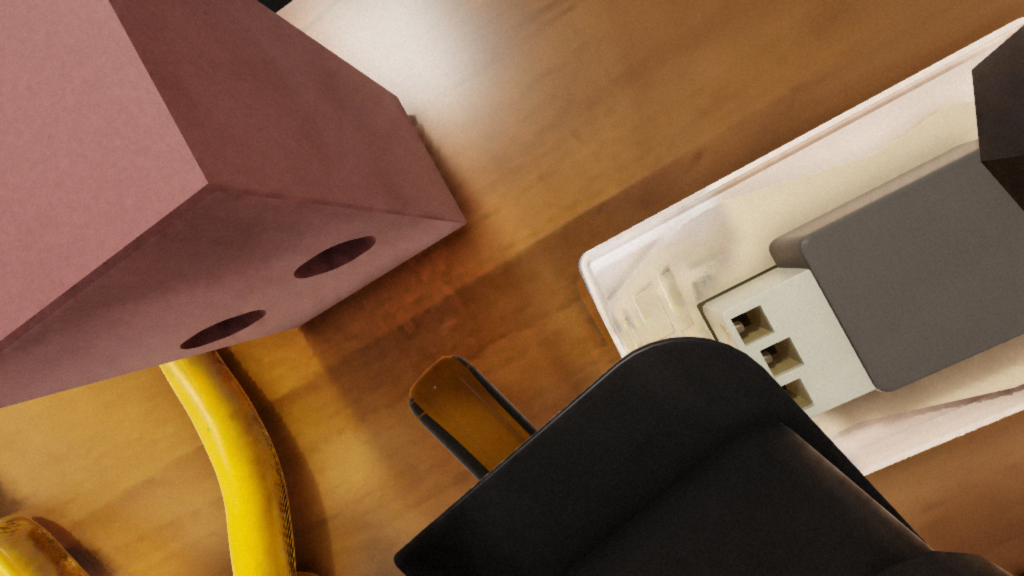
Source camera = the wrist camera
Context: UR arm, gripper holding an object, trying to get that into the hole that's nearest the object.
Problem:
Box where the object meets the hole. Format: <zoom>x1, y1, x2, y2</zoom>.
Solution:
<zoom>110, 116, 570, 576</zoom>
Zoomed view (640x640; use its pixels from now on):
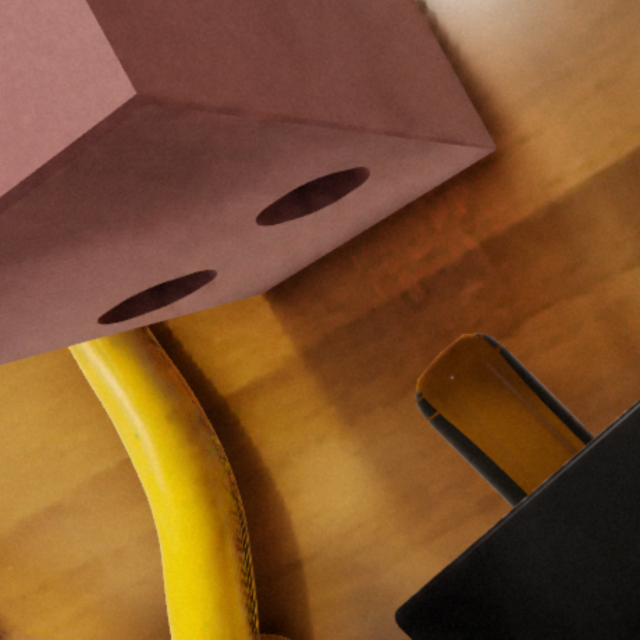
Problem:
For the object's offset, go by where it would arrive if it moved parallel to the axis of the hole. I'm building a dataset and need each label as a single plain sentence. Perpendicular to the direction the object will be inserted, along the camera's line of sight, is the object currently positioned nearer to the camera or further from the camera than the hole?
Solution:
It is positioned further from the camera.
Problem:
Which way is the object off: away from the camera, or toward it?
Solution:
away
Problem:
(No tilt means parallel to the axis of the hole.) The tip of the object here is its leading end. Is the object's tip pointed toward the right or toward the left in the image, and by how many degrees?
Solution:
Toward the left, 16°
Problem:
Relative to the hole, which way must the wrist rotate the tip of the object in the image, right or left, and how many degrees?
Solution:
Right, 16 degrees
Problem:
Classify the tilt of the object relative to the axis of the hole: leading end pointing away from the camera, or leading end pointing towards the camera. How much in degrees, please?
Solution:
1° towards
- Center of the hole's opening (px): (315, 196)
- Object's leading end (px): (438, 354)
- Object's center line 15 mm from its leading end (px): (505, 422)
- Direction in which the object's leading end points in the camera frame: [-0.69, -0.72, -0.07]
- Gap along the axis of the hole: 30 mm
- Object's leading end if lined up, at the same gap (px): (410, 370)
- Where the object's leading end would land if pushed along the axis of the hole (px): (345, 185)
